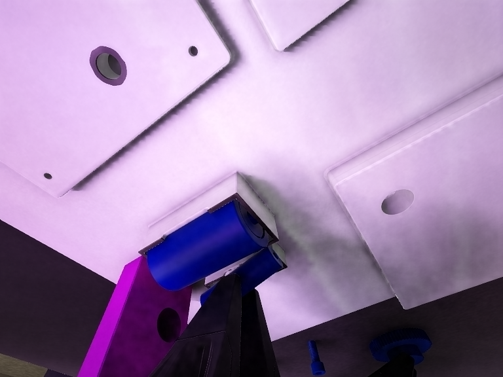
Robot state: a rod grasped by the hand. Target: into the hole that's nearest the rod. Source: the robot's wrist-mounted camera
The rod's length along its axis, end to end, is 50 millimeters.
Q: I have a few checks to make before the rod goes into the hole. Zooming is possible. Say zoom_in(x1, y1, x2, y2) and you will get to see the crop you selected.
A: zoom_in(130, 207, 300, 377)
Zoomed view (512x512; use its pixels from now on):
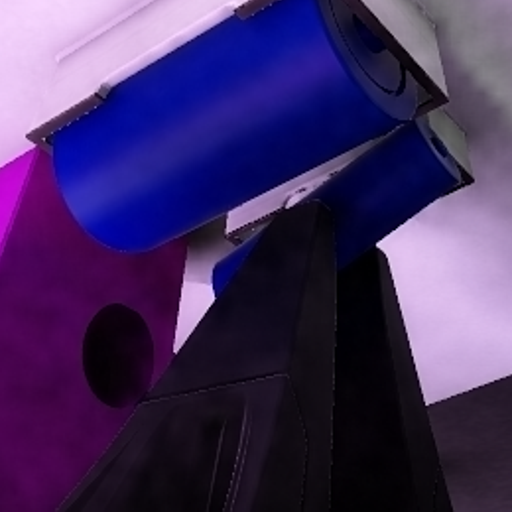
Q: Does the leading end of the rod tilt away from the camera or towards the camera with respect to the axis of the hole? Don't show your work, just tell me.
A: Towards
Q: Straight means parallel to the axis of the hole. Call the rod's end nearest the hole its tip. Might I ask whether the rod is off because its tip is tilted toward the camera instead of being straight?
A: Yes
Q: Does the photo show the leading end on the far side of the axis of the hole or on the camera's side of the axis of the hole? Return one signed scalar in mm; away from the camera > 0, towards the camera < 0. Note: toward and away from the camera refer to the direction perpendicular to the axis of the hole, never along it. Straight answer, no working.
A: +0.3
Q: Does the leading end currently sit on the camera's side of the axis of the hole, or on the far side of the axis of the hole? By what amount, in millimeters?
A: 0.3 mm to the far side
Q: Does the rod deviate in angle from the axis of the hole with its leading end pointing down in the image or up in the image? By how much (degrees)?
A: 11 degrees down
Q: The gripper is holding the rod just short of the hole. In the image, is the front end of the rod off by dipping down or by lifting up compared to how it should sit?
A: down
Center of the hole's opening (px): (120, 353)
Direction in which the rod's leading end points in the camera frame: [-0.78, 0.61, 0.09]
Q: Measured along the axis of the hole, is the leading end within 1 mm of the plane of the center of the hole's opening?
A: No
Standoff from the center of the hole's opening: 30.3 mm
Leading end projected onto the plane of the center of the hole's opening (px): (120, 350)
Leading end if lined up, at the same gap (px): (234, 301)
